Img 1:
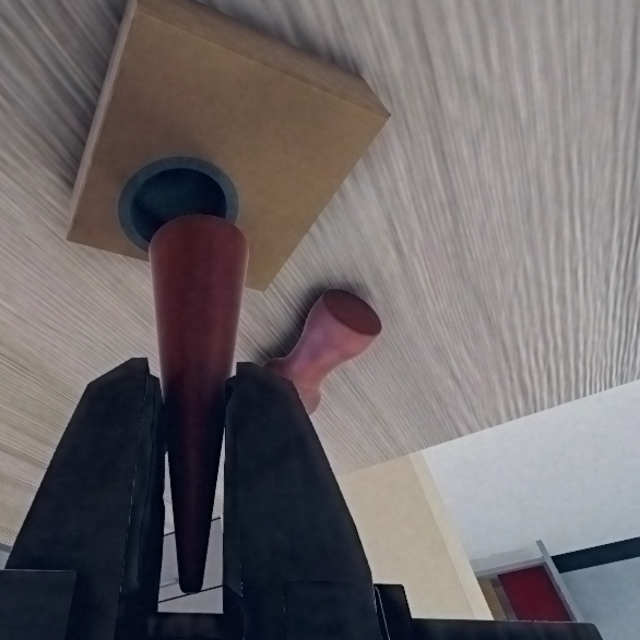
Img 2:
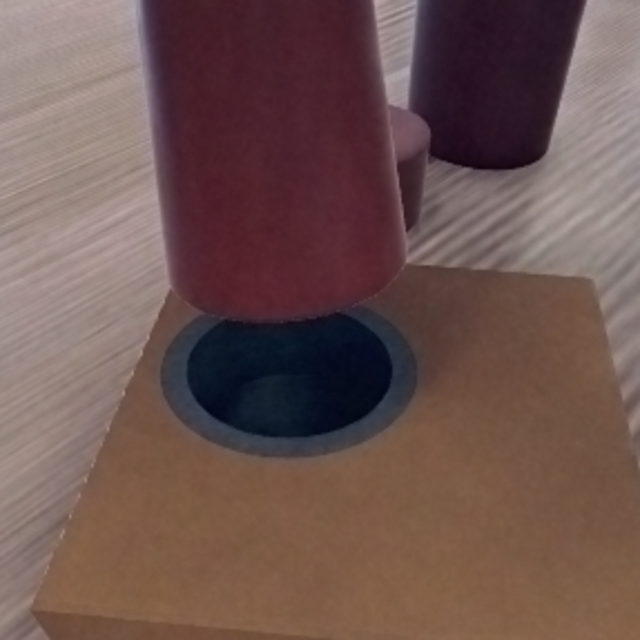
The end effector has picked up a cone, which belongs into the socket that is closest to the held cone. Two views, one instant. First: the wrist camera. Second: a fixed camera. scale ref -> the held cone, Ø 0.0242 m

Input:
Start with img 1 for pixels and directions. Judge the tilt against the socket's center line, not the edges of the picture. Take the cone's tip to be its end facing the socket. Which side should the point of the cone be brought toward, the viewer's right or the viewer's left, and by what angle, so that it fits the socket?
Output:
The viewer's left, 6°
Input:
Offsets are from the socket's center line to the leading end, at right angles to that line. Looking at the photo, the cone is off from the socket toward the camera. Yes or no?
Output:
No
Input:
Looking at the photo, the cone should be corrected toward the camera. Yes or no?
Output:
Yes
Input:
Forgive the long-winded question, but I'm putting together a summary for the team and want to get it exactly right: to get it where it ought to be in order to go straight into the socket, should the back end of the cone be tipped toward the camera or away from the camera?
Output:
Toward
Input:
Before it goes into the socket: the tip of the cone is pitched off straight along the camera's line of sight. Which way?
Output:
Toward the lens
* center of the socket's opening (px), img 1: (178, 211)
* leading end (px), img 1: (198, 252)
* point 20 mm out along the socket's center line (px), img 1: (184, 261)
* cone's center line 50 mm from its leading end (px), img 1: (196, 443)
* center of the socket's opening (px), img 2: (290, 365)
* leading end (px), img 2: (287, 260)
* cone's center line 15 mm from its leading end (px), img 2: (265, 87)
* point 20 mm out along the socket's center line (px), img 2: (283, 204)
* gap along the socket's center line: 16.2 mm
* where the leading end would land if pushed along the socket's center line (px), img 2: (292, 385)
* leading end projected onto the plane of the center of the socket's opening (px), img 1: (192, 213)
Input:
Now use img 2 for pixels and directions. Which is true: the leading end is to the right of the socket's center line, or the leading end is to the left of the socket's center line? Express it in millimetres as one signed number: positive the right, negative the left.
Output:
0.2
